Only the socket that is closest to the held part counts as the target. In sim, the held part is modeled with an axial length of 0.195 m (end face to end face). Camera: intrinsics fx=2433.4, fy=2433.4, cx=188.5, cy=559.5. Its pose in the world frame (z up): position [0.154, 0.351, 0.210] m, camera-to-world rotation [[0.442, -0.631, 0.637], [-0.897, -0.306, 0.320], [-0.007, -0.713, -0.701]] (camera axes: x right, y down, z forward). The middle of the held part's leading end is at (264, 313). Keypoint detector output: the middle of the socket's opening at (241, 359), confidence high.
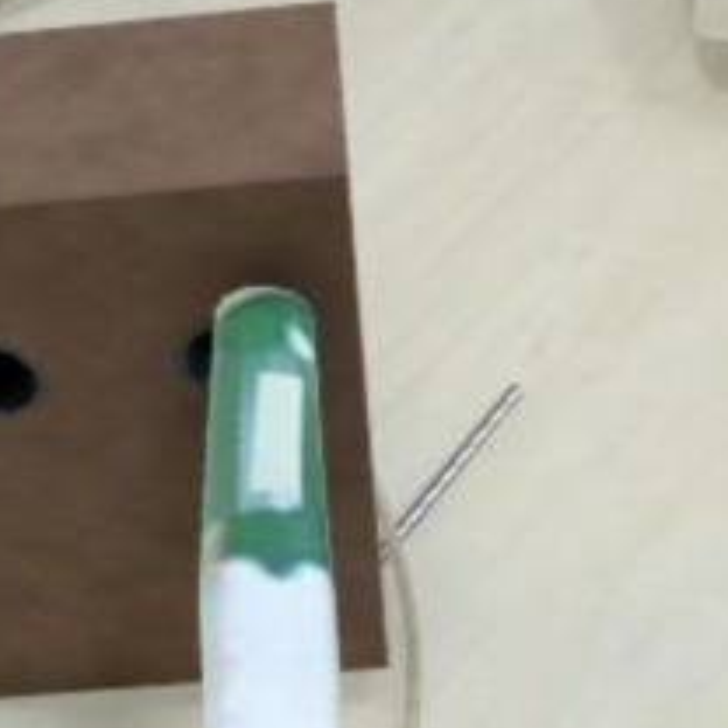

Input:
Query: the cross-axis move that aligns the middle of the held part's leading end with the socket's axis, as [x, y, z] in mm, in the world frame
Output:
[-1.1, 2.3, -8.4]
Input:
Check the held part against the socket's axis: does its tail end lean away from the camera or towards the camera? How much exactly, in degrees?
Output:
7° away
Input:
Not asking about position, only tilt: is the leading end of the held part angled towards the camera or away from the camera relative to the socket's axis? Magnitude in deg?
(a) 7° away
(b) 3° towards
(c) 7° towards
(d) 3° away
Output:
c
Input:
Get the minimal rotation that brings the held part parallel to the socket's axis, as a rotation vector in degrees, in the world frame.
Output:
[-3, 6, 0]
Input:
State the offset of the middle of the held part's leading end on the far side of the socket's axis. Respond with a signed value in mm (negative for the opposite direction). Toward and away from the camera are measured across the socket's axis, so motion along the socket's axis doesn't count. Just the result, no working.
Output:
-8.3
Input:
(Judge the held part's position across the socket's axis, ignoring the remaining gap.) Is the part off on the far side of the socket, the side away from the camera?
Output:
No
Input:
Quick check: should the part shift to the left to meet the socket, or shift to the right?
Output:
It should shift to the left.
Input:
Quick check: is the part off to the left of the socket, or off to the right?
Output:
It's off to the right.
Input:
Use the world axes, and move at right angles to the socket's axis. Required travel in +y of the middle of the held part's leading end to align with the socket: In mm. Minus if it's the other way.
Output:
2.3
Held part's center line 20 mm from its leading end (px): (267, 448)
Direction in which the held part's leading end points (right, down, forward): [0.00, -0.78, 0.62]
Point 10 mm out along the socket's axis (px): (242, 416)
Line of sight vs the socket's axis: 40°
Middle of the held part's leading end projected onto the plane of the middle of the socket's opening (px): (264, 302)
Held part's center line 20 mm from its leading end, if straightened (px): (268, 431)
